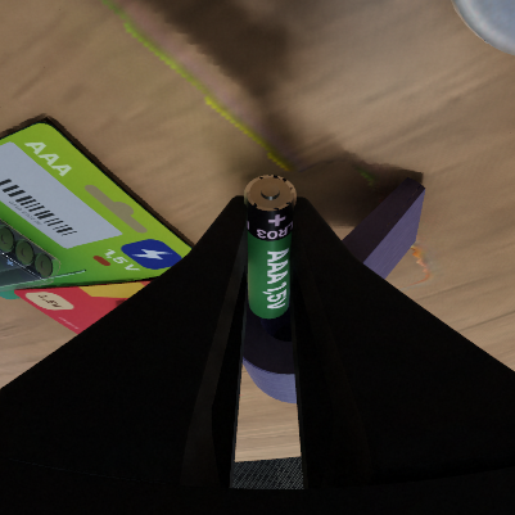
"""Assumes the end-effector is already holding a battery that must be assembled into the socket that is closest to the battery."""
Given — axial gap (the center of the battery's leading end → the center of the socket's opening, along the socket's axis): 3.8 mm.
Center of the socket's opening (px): (290,313)
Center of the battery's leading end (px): (268,302)
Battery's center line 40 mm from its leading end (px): (270,203)
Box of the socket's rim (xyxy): [259, 286, 320, 341]
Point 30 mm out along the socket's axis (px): (278,261)
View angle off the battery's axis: 30°
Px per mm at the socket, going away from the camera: 3.5
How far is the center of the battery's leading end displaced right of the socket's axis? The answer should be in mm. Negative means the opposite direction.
-5
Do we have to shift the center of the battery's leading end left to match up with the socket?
No
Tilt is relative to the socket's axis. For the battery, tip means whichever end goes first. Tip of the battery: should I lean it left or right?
Right.
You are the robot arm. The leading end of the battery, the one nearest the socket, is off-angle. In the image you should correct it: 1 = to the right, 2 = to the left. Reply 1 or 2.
1
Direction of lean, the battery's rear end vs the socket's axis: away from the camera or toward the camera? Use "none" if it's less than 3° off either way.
Away
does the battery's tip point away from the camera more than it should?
no
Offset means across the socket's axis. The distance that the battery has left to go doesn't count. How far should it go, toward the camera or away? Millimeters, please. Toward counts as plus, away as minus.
+3 mm
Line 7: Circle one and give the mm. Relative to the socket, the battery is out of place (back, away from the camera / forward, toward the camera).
Back, away from the camera, 3 mm
